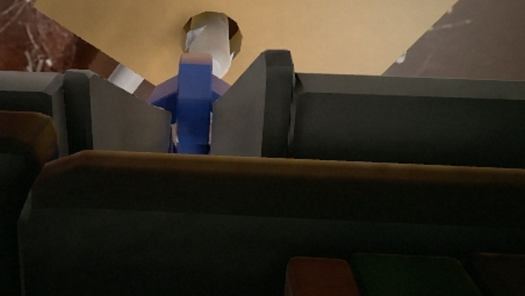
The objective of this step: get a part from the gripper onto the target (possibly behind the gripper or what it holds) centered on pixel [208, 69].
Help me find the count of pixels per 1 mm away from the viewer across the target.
4.1
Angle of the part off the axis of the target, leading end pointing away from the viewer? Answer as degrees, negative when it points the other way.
13
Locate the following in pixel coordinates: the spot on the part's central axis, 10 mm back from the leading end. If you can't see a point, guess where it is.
(193,141)
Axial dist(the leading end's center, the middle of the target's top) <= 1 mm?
no
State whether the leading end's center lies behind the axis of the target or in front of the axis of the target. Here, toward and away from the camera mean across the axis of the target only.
behind
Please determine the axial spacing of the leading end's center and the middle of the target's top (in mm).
15.4
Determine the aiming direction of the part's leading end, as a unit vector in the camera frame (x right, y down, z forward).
[0.05, -0.31, 0.95]
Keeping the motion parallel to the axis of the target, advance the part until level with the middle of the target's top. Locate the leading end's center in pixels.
(196,85)
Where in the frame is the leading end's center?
(195,123)
